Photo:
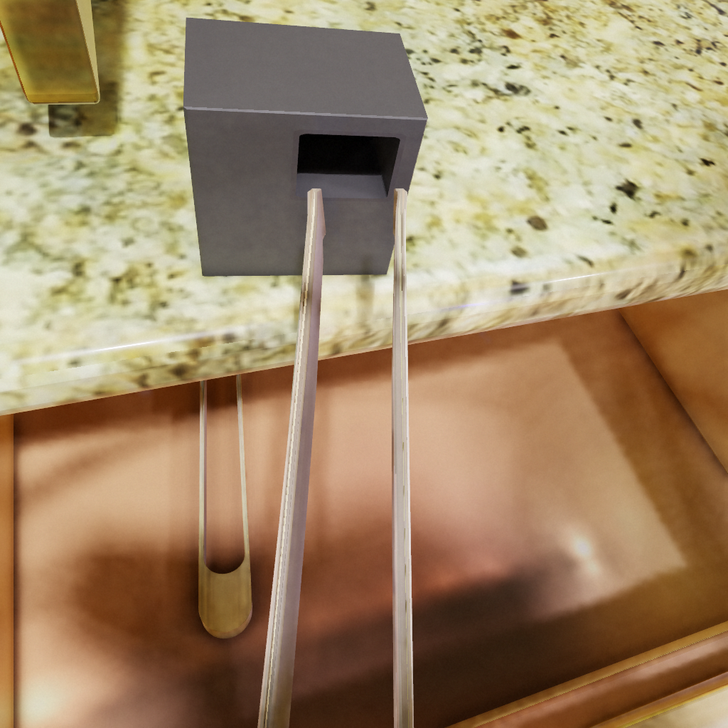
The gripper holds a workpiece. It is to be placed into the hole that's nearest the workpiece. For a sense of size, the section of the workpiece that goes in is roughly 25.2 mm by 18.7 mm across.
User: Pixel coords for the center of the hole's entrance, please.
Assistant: [346, 168]
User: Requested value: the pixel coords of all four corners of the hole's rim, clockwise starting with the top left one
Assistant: [299, 133], [400, 137], [386, 198], [295, 197]
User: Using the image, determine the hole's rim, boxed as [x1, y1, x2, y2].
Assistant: [295, 133, 400, 198]
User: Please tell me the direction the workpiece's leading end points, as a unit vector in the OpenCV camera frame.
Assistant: [0.02, -0.85, 0.52]
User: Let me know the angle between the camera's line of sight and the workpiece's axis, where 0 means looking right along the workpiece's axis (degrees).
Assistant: 44°
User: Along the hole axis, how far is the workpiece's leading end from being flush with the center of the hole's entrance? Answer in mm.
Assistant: 23.0 mm
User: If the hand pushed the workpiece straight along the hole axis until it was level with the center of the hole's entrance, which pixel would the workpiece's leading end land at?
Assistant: [347, 156]
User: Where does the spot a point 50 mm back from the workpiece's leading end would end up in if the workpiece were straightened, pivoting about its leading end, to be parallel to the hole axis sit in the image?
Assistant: [390, 368]
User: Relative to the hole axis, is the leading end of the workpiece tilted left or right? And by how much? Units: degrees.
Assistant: Right, 10°
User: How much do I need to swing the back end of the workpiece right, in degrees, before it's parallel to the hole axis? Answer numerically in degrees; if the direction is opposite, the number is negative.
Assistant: 10
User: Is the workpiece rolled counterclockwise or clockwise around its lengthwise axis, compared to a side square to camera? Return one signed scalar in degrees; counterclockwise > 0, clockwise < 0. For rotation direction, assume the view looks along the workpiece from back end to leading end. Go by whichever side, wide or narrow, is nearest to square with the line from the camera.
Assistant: 3
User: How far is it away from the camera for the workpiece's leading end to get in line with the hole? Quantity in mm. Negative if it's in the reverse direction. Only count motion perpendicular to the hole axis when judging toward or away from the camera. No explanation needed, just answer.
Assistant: 4.1
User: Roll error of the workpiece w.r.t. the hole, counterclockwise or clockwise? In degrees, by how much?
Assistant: Counterclockwise, 10°
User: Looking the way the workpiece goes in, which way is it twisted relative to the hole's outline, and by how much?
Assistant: Counterclockwise, 10°
